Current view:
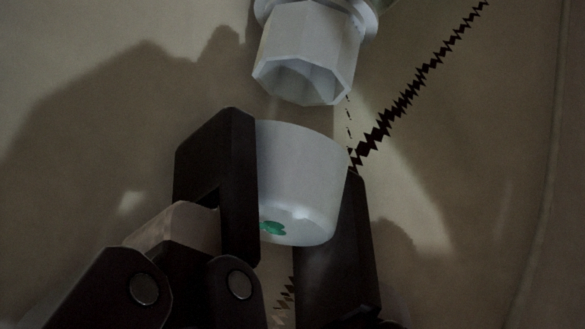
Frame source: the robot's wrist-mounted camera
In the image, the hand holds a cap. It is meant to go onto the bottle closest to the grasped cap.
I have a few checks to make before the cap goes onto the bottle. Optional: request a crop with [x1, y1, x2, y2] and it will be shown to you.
[170, 20, 410, 260]
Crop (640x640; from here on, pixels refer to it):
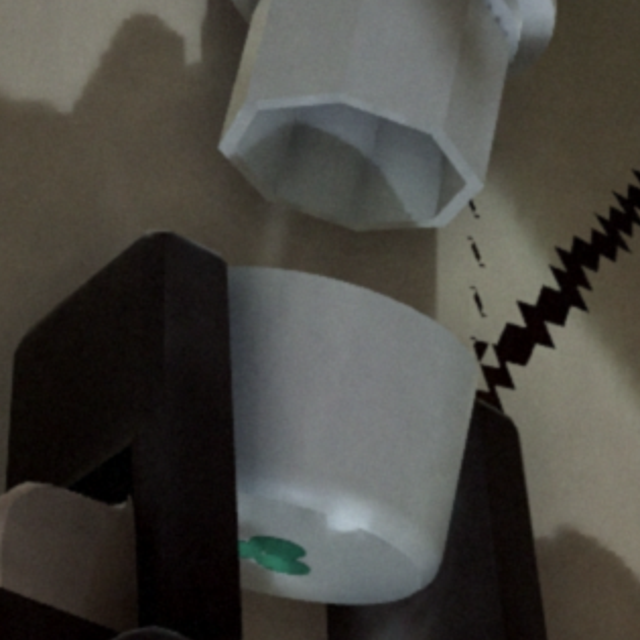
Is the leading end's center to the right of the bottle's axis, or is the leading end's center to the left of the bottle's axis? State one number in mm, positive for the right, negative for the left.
0.6
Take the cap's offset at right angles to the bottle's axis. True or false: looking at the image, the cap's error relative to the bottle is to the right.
True
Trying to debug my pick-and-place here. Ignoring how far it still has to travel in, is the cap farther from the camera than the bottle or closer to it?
Farther
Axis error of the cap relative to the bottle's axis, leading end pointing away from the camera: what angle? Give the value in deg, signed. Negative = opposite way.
0.2
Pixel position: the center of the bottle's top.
(347, 167)
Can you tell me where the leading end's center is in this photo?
(312, 349)
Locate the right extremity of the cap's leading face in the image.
(475, 389)
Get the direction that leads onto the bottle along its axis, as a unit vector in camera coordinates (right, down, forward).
[0.21, -0.90, 0.38]
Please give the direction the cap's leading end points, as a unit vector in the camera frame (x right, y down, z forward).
[0.21, -0.90, 0.38]
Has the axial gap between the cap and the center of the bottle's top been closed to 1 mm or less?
no
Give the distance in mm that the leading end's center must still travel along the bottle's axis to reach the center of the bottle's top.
17.4 mm
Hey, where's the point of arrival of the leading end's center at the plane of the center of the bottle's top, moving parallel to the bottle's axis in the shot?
(351, 181)
